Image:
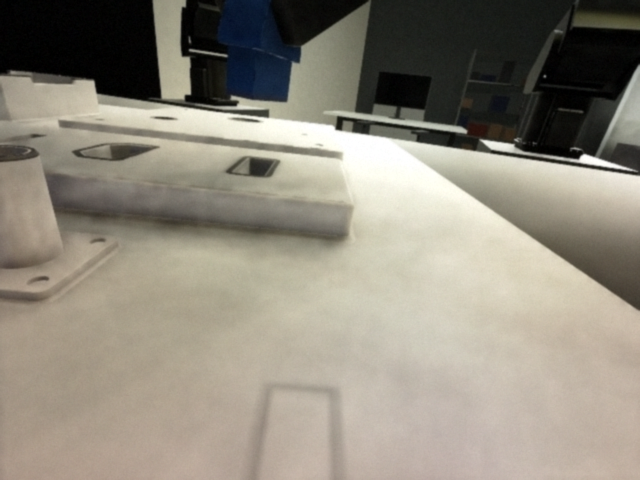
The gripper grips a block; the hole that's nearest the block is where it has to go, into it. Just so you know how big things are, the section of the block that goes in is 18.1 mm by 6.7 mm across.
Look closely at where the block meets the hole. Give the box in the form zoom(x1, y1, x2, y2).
zoom(140, 0, 420, 280)
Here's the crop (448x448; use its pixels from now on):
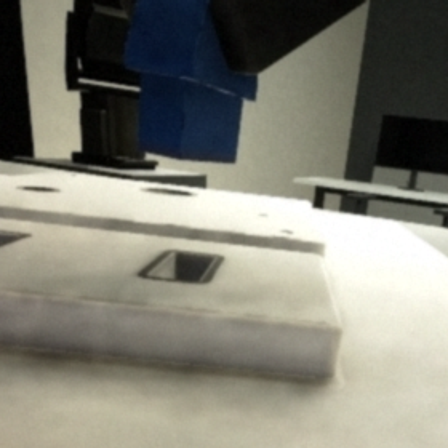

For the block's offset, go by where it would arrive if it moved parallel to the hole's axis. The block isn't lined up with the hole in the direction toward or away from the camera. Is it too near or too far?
Too near

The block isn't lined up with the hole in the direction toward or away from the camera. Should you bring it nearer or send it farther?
Farther

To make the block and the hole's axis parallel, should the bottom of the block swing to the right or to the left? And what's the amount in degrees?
4° right

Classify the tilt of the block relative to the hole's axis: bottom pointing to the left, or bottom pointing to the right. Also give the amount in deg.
4° left

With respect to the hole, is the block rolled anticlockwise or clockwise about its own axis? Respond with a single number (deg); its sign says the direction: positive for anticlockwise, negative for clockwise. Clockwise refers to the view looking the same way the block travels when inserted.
-18

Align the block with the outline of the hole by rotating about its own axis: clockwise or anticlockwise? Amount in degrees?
18° anticlockwise

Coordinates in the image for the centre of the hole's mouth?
[185, 264]

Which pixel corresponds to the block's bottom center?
[191, 158]

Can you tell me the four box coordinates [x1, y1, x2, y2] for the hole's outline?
[148, 251, 215, 280]

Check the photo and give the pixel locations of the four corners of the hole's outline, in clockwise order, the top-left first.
[148, 275], [174, 251], [215, 256], [198, 280]

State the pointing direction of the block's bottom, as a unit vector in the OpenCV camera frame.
[-0.17, 0.89, 0.42]

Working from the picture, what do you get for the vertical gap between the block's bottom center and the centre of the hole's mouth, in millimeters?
16.8

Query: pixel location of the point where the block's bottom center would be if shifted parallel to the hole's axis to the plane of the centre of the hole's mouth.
[187, 269]

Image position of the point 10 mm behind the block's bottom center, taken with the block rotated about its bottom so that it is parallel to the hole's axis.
[193, 81]
